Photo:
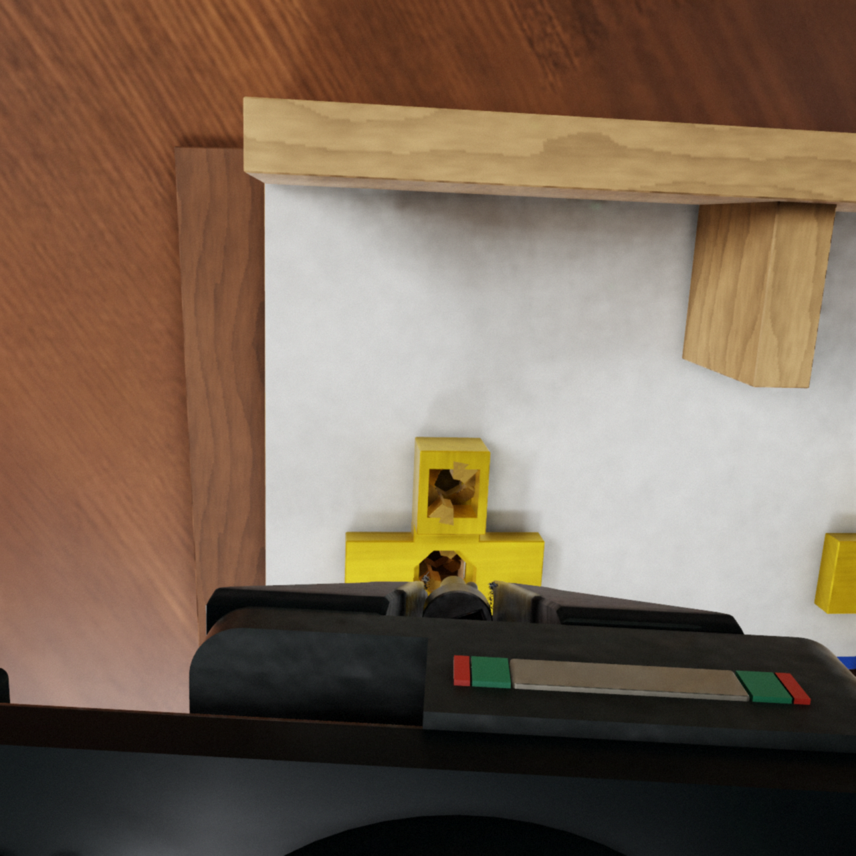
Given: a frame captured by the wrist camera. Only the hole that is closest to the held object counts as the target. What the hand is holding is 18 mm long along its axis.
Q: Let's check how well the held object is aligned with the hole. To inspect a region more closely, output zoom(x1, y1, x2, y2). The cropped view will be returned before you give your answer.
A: zoom(340, 450, 510, 620)
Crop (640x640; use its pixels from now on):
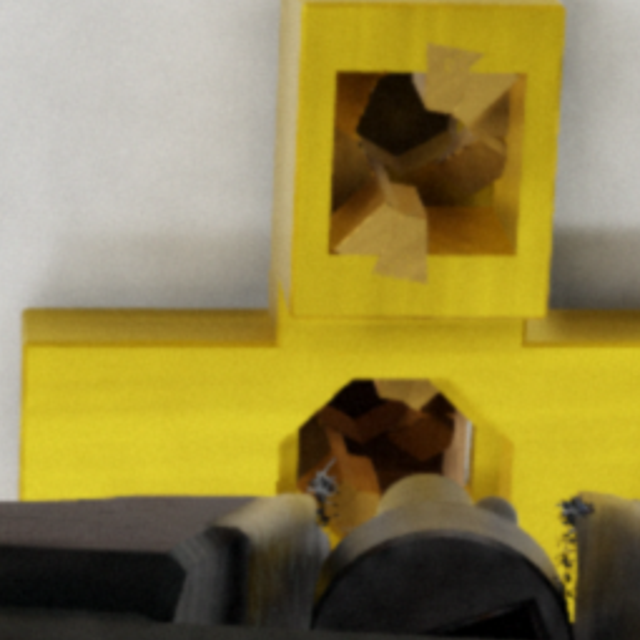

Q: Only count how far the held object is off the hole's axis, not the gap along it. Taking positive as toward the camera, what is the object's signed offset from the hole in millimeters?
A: +5.5 mm

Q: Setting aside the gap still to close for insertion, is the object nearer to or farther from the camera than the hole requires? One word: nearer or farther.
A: nearer

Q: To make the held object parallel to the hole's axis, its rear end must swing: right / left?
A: Right

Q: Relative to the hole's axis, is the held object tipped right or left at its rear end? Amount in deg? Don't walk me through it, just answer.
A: Left, 5°
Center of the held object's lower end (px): [424, 509]
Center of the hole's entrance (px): [394, 489]
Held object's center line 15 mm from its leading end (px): [437, 628]
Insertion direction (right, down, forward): [-0.11, -0.24, 0.97]
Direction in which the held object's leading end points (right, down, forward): [-0.02, -0.25, 0.97]
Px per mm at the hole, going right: 15.6
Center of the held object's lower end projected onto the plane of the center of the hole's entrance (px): [391, 407]
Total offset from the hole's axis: 5.7 mm
